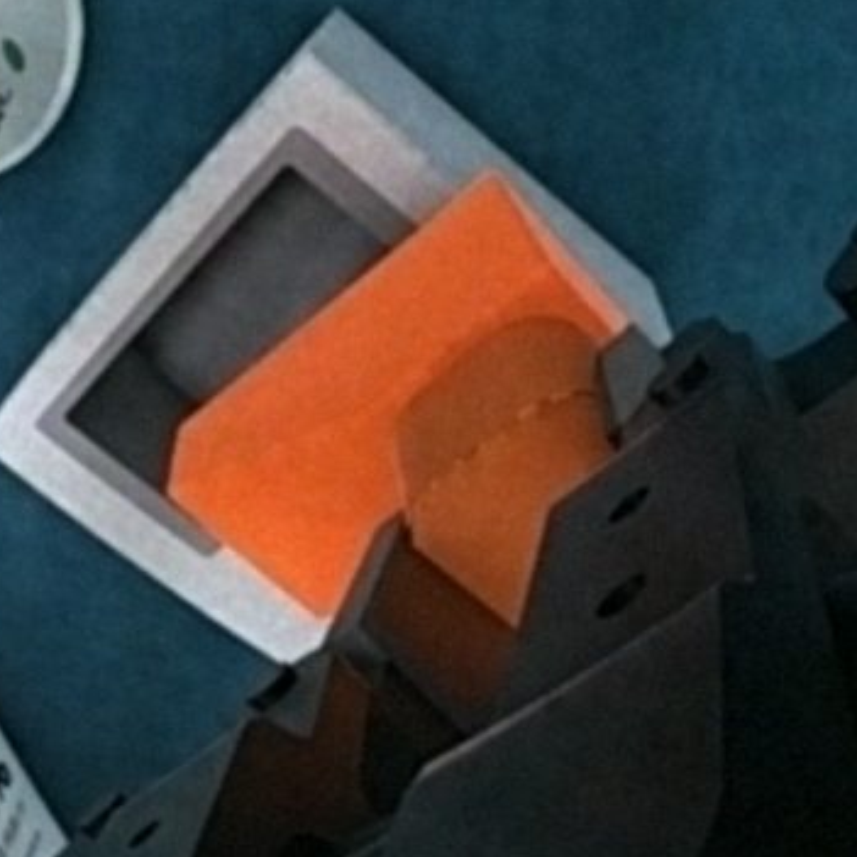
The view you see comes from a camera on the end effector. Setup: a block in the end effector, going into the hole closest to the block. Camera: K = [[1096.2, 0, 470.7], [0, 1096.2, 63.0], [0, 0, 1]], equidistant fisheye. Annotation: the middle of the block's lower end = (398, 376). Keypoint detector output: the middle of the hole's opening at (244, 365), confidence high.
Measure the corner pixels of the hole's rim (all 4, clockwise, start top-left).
(287, 161), (454, 300), (213, 534), (60, 417)

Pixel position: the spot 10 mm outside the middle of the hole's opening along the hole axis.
(233, 394)

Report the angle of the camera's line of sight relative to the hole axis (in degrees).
31

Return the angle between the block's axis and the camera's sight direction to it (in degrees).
27

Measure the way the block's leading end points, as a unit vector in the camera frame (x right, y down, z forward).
[-0.15, -0.18, 0.97]

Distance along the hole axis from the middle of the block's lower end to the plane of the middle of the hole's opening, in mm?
15 mm

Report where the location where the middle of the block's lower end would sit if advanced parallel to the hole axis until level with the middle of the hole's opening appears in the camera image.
(404, 333)

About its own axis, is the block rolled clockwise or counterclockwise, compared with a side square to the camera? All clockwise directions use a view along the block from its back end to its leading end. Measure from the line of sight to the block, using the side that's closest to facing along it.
Counterclockwise

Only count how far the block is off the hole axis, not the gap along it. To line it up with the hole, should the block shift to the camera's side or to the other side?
the other side

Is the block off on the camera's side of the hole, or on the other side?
the camera's side

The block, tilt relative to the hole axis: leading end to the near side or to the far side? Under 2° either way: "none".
Far side

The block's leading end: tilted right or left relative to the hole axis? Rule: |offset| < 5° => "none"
Left

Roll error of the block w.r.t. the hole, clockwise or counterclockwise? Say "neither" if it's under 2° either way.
Clockwise
